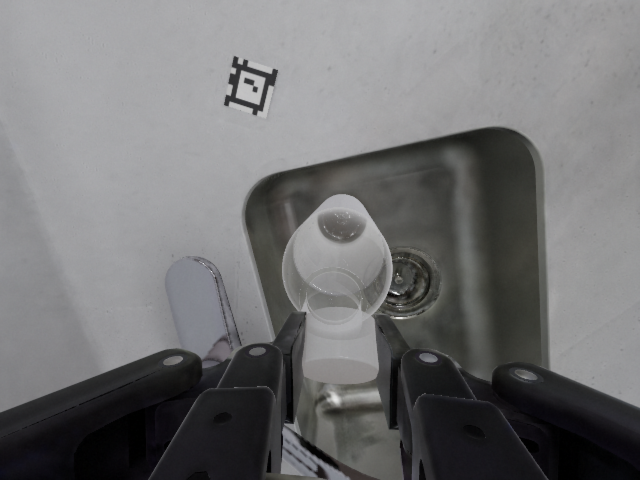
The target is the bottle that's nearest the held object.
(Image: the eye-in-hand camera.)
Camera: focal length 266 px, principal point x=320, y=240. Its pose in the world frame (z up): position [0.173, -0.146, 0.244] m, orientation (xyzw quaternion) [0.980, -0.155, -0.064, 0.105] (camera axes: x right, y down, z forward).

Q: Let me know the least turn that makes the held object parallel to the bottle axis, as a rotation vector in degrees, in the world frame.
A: [-33, 10, 0]
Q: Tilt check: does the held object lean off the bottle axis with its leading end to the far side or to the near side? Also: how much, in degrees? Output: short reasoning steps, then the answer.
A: Leading end at x=338, y=325
10 mm back along its center line: x=338, y=350
If it were straight, that would be at x=338, y=340
The difference has a component of 13.5 px to the far side
At about 2.4 px/mm, that's 13.5 / 2.4 = 5.6 mm
Its back end leans asin(5.6 / 10) = 34° that way, so its leading end points to the near side
So: 34° to the near side
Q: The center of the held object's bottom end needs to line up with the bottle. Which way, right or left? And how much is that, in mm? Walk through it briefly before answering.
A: Leading end at x=338, y=325, bottle at x=333, y=301
Gap along the axis ≈ 21.0 mm
Pushed straight on, it lands at x=339, y=301
Its miss has a component of 6.9 px right
Scale that way ≈ 2.11 px/mm
Offset = 6.9 / 2.11 = 3.3 mm
So: 3.3 mm left
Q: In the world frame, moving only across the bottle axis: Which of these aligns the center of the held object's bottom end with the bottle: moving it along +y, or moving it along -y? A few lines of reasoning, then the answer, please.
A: Move right ≈ -3.3 mm, along [0.93, -0.37, 0.00]
Move to the far side ≈ 0.1 mm, along [-0.37, -0.93, 0.00]
y: -3.3 × -0.37 + 0.1 × -0.93 = 1.1 mm
So: +y
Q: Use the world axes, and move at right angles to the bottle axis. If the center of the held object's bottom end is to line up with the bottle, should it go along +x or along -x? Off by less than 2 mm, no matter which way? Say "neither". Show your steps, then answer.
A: Move right ≈ -3.3 mm, along [0.93, -0.37, 0.00]
Move to the far side ≈ 0.1 mm, along [-0.37, -0.93, 0.00]
x: -3.3 × 0.93 + 0.1 × -0.37 = -3.1 mm
So: -x
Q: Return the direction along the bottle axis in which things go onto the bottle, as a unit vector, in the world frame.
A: [0.00, 0.00, -1.00]
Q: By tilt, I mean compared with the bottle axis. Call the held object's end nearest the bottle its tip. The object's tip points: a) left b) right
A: a
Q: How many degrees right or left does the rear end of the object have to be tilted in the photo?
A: 3° left.
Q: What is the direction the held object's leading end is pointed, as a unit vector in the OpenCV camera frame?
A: [0.06, -0.73, 0.68]
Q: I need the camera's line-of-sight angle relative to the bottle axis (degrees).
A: 26
